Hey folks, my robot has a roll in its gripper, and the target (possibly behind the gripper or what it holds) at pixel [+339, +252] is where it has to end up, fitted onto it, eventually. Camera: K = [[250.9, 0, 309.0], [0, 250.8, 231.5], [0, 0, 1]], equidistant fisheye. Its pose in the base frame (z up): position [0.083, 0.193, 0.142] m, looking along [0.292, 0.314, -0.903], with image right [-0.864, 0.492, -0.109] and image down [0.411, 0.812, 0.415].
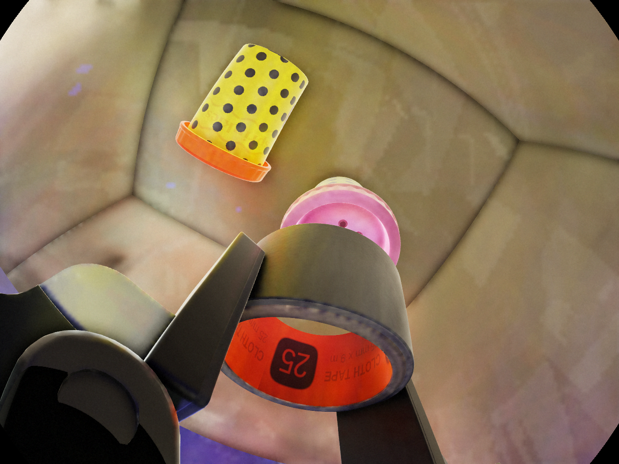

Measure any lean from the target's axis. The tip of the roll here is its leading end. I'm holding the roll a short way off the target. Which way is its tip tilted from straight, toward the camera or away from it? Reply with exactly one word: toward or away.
toward
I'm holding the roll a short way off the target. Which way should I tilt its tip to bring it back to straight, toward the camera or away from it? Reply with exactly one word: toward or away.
away
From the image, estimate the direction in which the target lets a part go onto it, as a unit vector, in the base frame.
[0.00, 0.00, -1.00]
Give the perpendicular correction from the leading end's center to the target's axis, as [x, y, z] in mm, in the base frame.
[-3.3, 5.4, 0.0]
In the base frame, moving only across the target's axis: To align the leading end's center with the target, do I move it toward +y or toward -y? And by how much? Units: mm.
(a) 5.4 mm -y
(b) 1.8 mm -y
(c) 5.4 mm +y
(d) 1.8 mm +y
c
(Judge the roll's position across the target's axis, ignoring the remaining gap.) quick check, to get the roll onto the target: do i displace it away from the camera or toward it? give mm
away from the camera, 3.0 mm
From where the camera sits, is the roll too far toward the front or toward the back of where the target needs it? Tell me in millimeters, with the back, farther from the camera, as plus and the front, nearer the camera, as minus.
-3.0 mm
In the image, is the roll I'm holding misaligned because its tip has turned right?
Yes
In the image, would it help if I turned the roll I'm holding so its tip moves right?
No
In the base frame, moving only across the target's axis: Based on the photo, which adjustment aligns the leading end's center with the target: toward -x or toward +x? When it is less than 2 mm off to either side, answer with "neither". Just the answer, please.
-x
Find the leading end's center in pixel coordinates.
[319, 294]
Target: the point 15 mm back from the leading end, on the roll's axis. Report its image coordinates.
[311, 335]
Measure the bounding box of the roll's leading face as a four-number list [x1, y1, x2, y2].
[243, 222, 401, 342]
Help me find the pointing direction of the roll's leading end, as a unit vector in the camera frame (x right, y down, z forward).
[0.17, -0.47, 0.87]
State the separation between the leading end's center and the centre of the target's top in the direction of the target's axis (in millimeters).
30.8
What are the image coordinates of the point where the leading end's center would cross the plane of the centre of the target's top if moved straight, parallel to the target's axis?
[325, 244]
